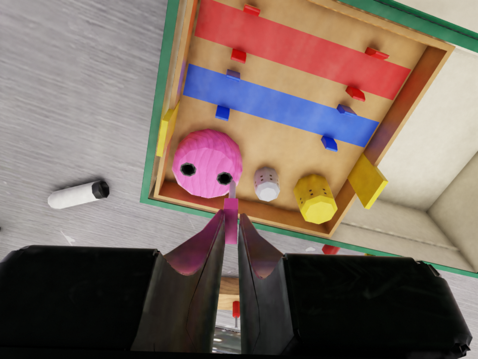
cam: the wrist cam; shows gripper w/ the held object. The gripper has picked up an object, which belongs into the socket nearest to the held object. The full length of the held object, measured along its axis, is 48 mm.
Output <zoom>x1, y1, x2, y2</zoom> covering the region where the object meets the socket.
<zoom>180, 140, 280, 240</zoom>
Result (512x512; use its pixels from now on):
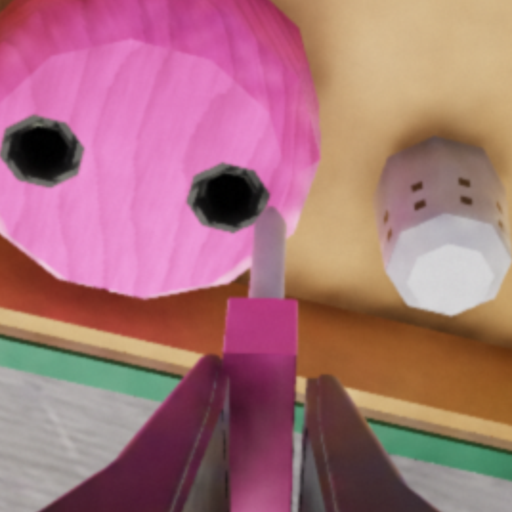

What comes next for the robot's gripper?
Tilt the object's back end 5.1° farther from the camera, pivoting on its leading end. Move the object 5.5 mm left. Then push it straight in.

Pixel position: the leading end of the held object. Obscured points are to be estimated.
(271, 211)

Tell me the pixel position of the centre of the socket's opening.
(228, 198)

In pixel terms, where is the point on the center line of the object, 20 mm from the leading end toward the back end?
(266, 294)

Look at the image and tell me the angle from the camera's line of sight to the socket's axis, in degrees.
33.4

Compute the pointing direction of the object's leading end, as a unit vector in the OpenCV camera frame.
[0.01, -0.47, 0.88]

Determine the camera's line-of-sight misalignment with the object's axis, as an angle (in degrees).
28.7

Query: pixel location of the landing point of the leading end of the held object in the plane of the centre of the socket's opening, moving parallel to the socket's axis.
(271, 202)

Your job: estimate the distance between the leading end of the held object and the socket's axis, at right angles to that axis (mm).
5.5
